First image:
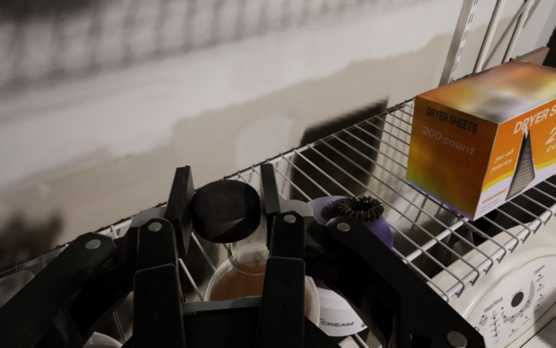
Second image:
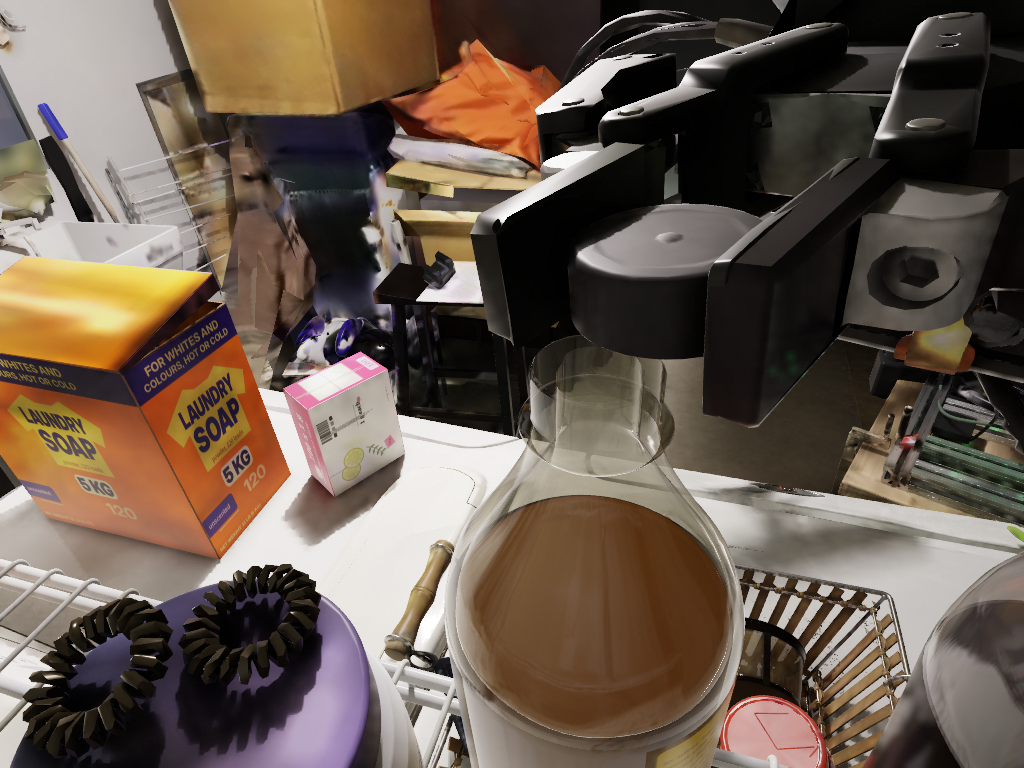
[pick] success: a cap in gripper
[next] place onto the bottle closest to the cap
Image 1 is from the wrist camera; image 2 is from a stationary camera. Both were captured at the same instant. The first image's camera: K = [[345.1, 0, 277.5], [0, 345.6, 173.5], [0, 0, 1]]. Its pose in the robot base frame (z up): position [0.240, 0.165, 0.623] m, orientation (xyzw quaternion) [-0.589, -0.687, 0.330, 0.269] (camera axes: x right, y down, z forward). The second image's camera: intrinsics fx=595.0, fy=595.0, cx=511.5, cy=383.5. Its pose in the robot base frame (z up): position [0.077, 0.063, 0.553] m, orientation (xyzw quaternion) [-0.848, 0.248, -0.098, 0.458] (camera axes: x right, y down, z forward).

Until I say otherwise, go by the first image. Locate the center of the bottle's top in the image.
(254, 232)

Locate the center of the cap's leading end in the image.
(227, 218)

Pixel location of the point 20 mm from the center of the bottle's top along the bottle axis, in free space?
(252, 203)

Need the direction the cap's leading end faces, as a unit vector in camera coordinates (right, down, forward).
[-0.03, 0.81, 0.59]

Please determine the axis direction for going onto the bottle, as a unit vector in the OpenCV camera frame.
[0.02, 0.77, 0.64]

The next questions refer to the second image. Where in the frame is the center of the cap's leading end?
(668, 307)

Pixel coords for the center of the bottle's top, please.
(596, 364)

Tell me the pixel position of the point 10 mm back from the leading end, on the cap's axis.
(669, 247)

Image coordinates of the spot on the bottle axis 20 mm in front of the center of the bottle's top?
(598, 259)

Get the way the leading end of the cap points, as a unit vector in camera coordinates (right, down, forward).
[0.14, 0.82, 0.56]

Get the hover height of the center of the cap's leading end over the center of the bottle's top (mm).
14.0

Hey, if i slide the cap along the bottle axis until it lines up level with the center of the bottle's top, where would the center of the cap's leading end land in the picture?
(661, 382)

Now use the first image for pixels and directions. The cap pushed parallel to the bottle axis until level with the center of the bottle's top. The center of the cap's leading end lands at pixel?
(230, 238)

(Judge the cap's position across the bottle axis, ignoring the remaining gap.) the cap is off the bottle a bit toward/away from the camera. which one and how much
toward, 1.6 mm

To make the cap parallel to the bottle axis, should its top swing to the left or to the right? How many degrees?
3.1° left

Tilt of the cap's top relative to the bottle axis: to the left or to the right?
Right

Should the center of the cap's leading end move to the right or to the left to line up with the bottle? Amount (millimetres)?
11.9 mm right

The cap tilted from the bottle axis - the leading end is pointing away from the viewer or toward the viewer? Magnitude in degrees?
3.1° toward

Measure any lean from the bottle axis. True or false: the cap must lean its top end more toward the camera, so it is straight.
True

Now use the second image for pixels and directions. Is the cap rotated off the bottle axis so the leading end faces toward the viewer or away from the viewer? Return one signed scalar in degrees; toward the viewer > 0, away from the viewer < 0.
-1.2
